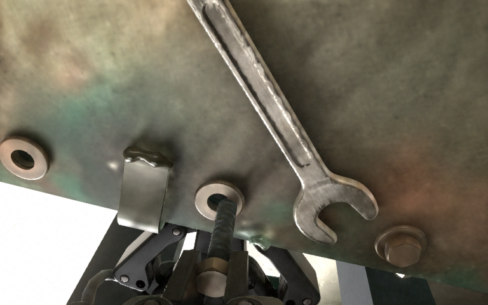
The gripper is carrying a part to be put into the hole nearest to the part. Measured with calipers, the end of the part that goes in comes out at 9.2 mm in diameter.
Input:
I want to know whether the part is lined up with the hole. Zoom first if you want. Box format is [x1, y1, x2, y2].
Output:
[180, 180, 280, 280]
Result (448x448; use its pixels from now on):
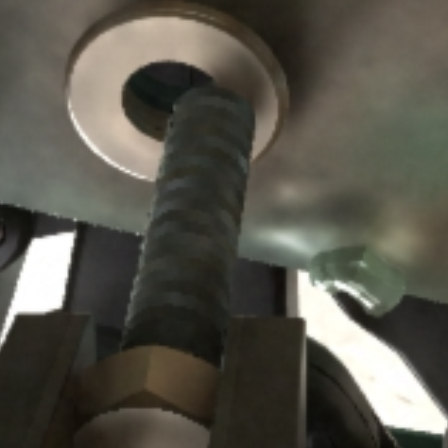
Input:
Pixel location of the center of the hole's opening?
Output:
(173, 102)
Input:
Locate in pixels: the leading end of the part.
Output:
(213, 115)
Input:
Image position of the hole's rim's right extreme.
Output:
(225, 113)
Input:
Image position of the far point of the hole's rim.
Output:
(165, 142)
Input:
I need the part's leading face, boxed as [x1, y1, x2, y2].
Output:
[171, 81, 256, 149]
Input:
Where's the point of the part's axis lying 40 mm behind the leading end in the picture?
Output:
(160, 407)
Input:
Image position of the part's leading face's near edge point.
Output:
(221, 82)
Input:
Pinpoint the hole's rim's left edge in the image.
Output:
(121, 91)
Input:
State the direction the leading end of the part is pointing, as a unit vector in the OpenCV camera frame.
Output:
[0.08, -0.52, 0.85]
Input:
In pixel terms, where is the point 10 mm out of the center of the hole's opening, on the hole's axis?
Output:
(159, 164)
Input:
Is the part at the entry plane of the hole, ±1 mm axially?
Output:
yes
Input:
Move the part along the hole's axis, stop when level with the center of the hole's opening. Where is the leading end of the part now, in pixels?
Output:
(214, 113)
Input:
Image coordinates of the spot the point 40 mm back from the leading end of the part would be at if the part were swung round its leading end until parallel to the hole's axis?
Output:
(156, 406)
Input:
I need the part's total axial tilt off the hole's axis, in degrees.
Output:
1°
